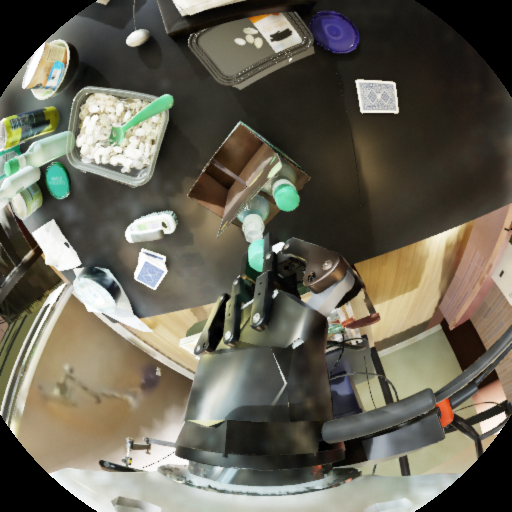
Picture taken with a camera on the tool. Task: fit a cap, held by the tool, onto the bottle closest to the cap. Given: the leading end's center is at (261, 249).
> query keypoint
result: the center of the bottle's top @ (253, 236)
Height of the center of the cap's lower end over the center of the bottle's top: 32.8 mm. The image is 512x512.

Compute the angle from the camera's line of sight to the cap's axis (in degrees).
36.7
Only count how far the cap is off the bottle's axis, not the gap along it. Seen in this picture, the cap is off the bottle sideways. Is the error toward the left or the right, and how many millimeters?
Toward the right, 6.2 mm
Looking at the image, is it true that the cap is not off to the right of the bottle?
No
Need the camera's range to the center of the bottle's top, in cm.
23.2 cm
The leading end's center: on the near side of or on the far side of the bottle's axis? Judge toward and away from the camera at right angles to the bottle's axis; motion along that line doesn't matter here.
near side
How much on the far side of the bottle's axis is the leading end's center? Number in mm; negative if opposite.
-5.9
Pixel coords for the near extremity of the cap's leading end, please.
(260, 238)
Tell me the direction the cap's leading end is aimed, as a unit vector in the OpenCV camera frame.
[-0.05, -0.62, 0.78]
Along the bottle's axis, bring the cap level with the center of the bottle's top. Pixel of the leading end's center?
(259, 231)
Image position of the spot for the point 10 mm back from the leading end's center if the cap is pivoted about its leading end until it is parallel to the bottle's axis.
(261, 255)
